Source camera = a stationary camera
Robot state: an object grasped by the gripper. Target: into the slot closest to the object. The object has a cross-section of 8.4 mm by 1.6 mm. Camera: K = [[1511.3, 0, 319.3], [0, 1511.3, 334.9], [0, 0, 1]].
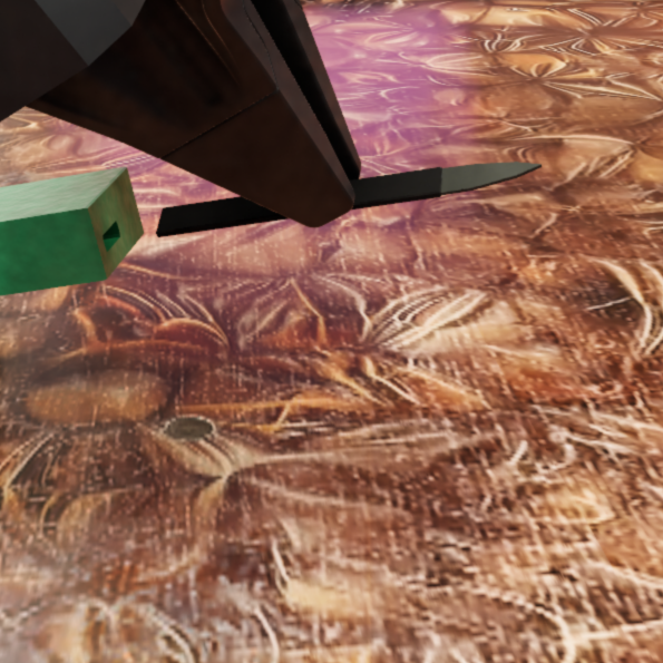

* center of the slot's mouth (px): (111, 236)
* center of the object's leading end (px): (159, 222)
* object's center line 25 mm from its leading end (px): (274, 206)
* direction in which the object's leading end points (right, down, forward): [-0.96, 0.12, 0.25]
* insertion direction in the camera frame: [-0.97, 0.13, 0.22]
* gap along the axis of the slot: 10.2 mm
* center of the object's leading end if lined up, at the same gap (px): (157, 229)
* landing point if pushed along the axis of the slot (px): (114, 229)
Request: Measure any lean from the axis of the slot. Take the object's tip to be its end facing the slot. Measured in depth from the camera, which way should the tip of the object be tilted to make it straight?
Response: Toward the camera
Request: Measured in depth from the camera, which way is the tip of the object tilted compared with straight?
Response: Away from the camera
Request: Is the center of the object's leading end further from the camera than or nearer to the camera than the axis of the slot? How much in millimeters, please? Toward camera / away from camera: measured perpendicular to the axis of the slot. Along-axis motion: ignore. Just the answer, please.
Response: 2.3 mm further
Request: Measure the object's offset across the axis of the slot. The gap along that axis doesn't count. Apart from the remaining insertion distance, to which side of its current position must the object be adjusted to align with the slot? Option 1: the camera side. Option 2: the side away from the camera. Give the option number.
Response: 1
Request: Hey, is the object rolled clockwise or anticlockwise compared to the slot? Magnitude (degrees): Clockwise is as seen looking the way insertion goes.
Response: 21.0° anticlockwise
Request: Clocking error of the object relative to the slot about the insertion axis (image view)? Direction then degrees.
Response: CCW 21.0 deg
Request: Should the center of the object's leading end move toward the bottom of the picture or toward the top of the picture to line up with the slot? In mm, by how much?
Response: 1.2 mm down
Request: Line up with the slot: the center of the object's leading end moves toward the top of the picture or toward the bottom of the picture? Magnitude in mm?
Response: 1.2 mm down
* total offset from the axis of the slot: 2.6 mm
